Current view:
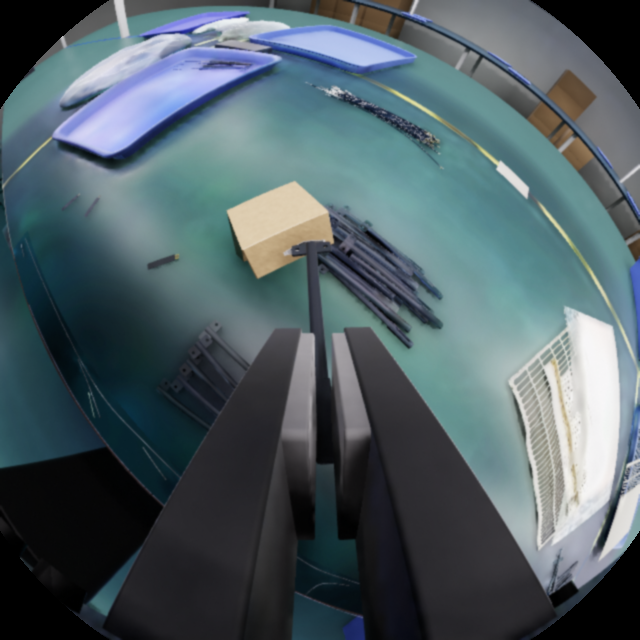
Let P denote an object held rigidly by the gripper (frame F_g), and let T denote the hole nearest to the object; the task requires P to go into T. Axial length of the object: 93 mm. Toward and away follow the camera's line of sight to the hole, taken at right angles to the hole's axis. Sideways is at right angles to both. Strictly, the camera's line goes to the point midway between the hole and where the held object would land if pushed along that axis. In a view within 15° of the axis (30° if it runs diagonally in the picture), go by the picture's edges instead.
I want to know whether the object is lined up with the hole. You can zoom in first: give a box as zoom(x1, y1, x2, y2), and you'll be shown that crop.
zoom(210, 170, 440, 400)
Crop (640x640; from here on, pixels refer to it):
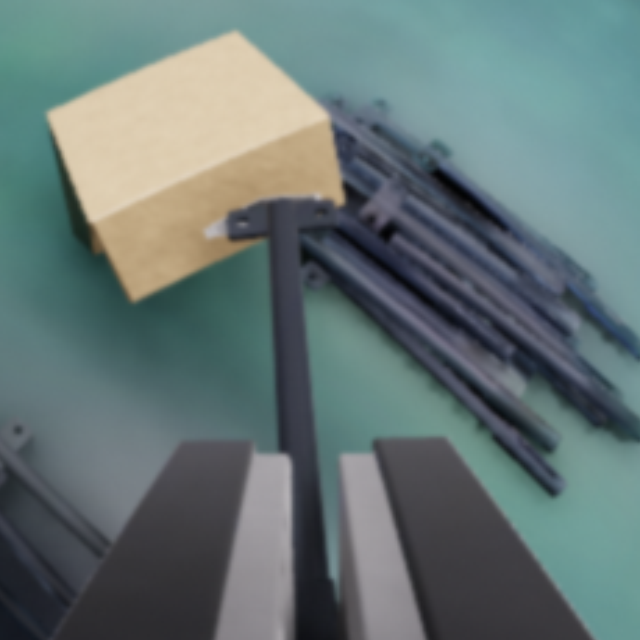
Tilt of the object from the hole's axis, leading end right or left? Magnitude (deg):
right, 19°
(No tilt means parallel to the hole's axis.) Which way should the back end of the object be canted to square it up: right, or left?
It should be canted right.
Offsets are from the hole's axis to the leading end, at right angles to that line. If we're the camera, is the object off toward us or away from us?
toward us
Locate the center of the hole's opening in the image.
(263, 213)
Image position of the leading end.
(280, 205)
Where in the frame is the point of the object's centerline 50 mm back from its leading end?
(298, 447)
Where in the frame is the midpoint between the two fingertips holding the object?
(315, 589)
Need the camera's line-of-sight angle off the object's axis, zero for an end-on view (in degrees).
35°
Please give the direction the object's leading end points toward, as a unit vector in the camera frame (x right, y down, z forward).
[-0.07, -0.78, 0.62]
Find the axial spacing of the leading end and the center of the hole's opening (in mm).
9.2 mm
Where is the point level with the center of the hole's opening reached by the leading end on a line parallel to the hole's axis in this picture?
(259, 178)
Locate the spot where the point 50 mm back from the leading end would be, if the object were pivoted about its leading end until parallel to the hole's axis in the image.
(440, 416)
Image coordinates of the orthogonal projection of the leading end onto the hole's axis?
(283, 240)
